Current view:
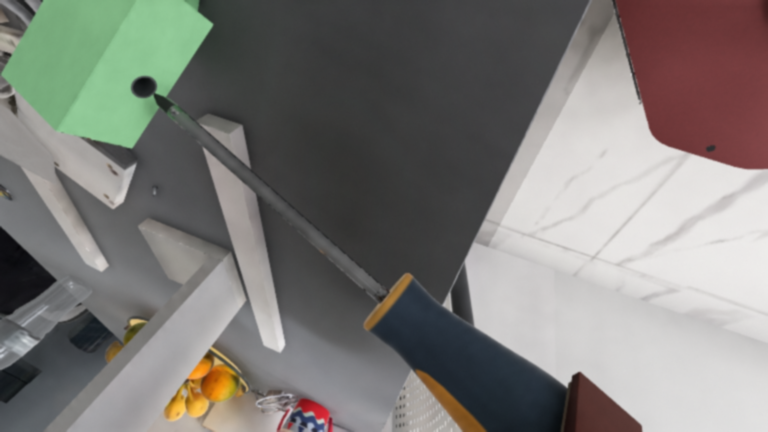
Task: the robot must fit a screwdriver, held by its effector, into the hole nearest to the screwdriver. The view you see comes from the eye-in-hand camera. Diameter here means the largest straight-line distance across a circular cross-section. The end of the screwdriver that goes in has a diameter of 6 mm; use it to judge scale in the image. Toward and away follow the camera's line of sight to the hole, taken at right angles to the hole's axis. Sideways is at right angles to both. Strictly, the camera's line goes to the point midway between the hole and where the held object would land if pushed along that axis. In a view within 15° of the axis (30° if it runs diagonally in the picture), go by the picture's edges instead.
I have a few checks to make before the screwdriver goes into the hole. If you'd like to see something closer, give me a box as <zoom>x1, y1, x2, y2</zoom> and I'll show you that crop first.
<zoom>110, 50, 210, 150</zoom>
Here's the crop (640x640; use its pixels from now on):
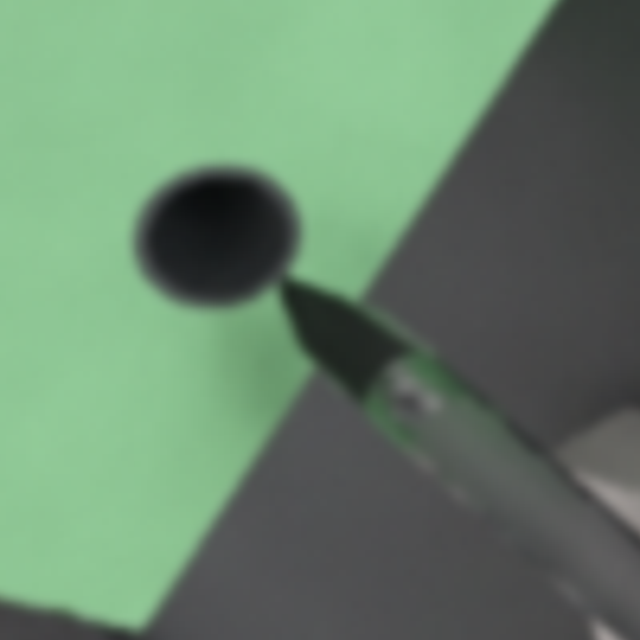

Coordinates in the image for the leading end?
(288, 284)

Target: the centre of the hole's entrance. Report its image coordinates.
(219, 238)

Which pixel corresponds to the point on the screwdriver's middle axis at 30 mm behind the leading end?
(600, 560)

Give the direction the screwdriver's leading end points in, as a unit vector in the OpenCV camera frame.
[-0.76, -0.64, 0.11]

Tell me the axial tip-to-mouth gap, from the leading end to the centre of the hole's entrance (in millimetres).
6.3 mm

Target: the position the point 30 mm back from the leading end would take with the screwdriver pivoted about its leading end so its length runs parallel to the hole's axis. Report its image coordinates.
(579, 547)

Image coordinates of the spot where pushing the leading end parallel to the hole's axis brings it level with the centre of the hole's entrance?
(229, 231)

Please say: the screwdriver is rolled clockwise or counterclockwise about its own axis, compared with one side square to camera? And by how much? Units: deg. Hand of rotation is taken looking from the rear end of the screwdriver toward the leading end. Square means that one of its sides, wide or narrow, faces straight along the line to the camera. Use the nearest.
counterclockwise, 18 degrees

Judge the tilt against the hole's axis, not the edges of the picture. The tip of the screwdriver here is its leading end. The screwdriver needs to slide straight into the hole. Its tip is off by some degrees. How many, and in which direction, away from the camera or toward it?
4 degrees, toward the camera.
